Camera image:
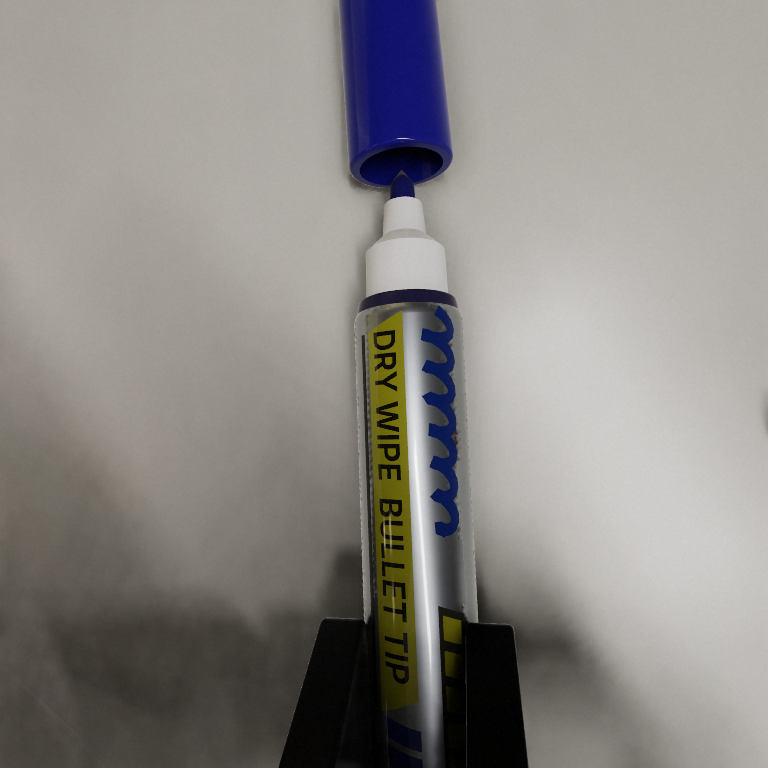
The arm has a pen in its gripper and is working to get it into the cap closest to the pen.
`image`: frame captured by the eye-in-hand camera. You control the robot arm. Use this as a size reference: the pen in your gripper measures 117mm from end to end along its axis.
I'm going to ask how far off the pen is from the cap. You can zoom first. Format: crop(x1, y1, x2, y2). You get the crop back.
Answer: crop(300, 110, 510, 320)
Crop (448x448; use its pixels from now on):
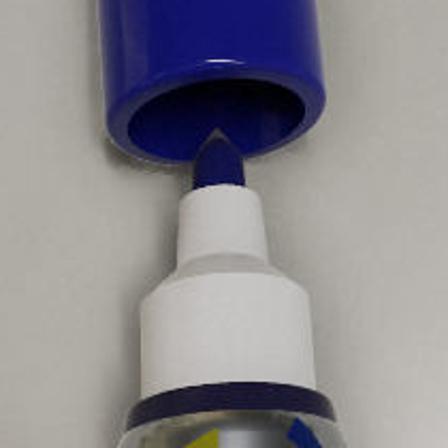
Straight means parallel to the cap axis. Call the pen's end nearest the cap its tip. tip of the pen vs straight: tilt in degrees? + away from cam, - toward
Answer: +7°
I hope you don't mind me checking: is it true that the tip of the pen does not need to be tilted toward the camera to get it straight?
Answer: No
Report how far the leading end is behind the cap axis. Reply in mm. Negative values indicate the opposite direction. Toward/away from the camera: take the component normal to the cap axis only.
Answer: 0
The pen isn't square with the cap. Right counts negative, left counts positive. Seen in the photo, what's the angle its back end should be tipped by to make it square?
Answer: -2°
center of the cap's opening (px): [215, 123]
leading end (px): [216, 127]
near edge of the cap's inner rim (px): [212, 79]
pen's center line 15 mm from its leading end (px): [223, 295]
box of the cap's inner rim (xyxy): [128, 78, 304, 160]
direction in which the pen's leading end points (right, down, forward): [-0.04, -1.00, 0.07]
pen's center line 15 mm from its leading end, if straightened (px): [231, 301]
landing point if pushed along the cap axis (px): [216, 124]
